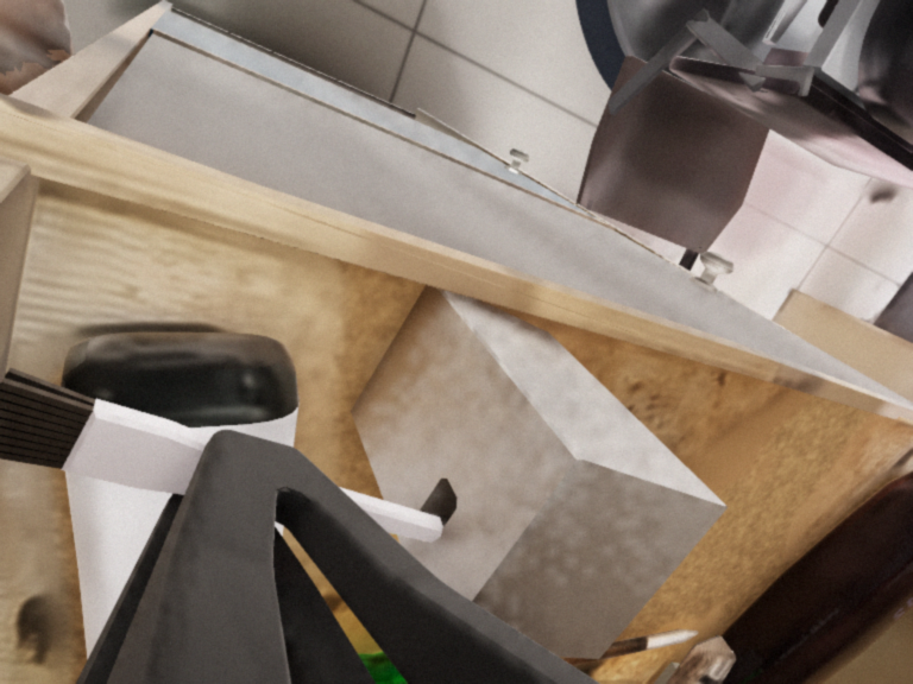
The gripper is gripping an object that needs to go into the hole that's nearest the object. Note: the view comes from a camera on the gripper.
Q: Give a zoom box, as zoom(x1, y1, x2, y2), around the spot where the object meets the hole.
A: zoom(300, 440, 490, 630)
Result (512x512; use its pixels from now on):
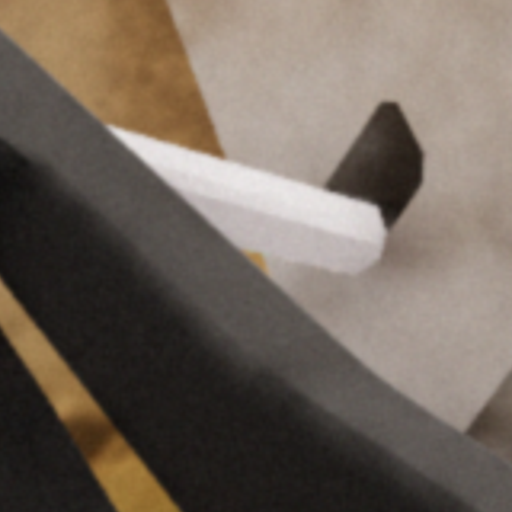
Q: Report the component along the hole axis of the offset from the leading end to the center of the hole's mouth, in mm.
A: 0.1 mm
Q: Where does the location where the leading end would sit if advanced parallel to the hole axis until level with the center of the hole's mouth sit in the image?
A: (376, 243)
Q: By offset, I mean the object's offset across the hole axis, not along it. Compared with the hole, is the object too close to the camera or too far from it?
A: Too close
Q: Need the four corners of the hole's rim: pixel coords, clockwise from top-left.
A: (390, 88), (432, 169), (352, 285), (315, 199)
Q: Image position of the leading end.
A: (375, 243)
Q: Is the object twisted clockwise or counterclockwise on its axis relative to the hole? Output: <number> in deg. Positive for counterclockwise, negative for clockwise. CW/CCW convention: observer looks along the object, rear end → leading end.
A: -3
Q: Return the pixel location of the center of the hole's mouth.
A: (371, 185)
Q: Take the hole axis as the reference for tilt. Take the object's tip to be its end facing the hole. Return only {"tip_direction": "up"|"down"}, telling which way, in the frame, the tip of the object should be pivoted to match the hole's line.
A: {"tip_direction": "up"}
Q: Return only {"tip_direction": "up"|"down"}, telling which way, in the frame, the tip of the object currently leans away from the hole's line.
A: {"tip_direction": "down"}
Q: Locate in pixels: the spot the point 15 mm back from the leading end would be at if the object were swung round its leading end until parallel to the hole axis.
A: (195, 208)
